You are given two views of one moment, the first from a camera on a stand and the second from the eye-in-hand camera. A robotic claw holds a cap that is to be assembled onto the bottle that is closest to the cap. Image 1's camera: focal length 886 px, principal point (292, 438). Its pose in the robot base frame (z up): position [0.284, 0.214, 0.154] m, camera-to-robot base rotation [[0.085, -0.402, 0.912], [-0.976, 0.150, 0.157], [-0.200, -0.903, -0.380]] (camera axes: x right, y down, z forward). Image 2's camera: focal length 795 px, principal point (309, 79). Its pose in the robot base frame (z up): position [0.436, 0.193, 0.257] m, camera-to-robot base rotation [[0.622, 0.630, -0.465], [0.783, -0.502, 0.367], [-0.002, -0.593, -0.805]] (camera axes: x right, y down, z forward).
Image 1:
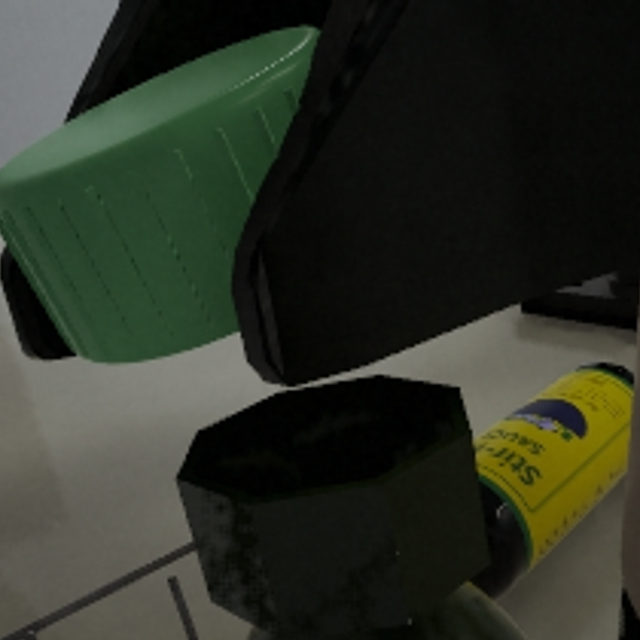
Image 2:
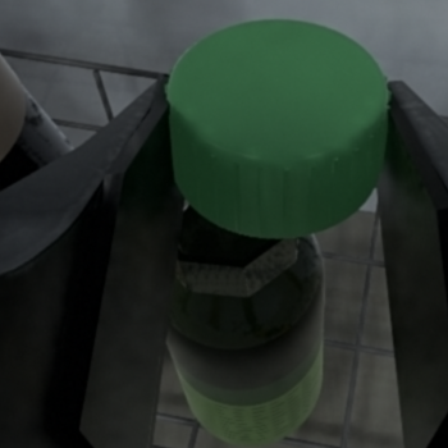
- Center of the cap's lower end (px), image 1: (227, 267)
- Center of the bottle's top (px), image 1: (320, 429)
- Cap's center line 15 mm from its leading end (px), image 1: (163, 131)
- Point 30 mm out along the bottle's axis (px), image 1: (258, 125)
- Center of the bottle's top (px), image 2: (225, 194)
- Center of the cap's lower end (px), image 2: (277, 157)
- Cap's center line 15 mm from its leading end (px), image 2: (278, 93)
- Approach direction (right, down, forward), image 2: [0.00, 0.59, 0.81]
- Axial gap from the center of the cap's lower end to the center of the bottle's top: 16.5 mm
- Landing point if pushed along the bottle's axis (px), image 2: (280, 201)
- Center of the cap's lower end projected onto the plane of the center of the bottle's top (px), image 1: (261, 411)
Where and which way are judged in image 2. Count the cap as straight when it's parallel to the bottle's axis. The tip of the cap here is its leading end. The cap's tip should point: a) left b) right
b
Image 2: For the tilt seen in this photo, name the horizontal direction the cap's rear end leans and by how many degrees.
Right, 4°
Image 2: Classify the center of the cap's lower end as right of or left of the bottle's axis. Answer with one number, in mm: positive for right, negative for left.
10.2
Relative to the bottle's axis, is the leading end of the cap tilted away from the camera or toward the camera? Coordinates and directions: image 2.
Toward
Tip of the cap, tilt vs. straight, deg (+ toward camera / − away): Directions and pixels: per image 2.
13°
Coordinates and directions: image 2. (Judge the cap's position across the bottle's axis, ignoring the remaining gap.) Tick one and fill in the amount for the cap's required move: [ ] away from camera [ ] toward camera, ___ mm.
Away from camera, 3.2 mm
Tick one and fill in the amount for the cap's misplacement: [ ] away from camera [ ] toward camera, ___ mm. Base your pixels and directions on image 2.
Toward camera, 3.2 mm
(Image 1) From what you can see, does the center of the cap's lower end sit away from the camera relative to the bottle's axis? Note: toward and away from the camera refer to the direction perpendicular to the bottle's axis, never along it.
Yes
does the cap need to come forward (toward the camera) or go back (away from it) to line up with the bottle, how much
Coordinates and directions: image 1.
forward, 9.0 mm
